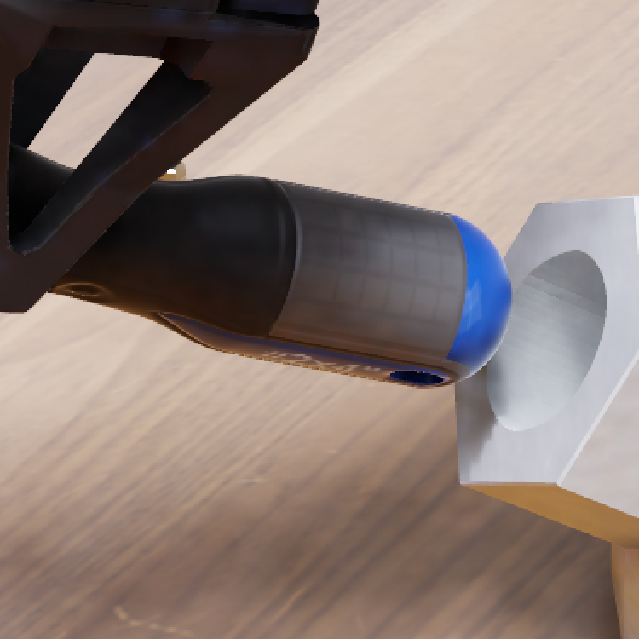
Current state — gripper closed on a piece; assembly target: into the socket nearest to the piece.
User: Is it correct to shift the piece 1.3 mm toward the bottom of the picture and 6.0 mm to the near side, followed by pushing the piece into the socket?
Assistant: Not yet. Tilt the piece's tail end 10 degrees toward the top of the picture, pivoting on its leading end. Then make that move, and push it straight in.
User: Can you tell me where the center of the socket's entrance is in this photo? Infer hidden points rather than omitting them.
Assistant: [545, 340]
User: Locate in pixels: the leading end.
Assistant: [496, 312]
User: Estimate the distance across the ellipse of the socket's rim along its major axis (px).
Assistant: 191 px
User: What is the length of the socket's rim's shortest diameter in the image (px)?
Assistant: 101 px
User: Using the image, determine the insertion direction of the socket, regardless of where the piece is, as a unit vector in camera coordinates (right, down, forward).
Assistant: [0.79, 0.33, 0.52]
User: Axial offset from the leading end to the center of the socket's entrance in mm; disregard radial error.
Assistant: 8.8 mm
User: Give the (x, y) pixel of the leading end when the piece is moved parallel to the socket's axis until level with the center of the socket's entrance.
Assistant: [533, 327]
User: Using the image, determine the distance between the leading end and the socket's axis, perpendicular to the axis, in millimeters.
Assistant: 6.1 mm
